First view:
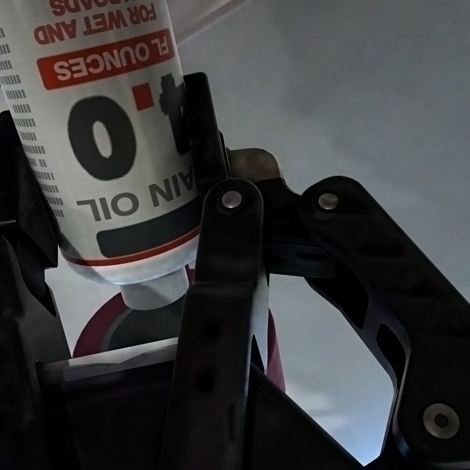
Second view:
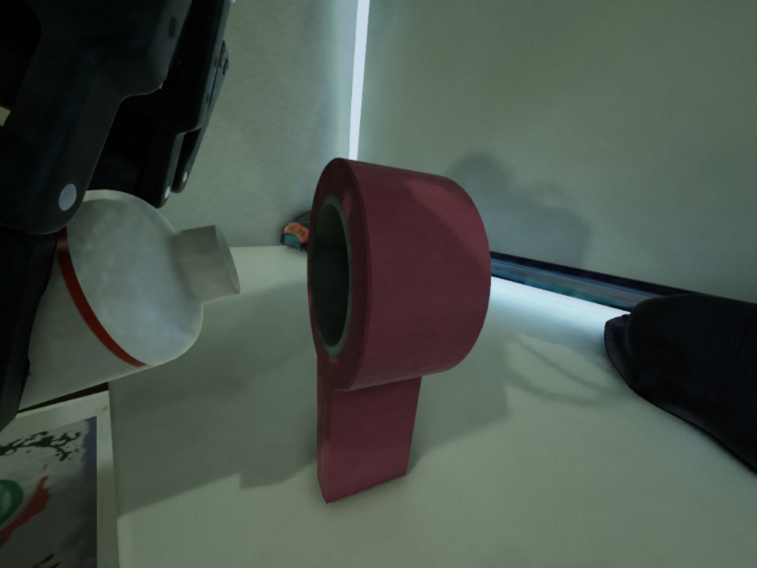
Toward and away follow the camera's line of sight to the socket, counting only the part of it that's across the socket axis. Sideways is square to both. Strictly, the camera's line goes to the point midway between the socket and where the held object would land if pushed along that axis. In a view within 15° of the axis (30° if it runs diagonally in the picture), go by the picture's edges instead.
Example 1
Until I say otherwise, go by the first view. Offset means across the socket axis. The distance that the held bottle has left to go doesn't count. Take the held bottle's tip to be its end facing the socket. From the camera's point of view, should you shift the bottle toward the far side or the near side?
The far side
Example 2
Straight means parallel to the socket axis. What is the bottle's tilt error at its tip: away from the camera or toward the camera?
The tip is off by 15.0° toward the camera.
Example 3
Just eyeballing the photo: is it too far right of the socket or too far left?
It's too far right.
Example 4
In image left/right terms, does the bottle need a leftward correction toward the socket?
Yes
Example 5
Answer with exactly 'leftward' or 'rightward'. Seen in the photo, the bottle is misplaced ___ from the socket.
rightward
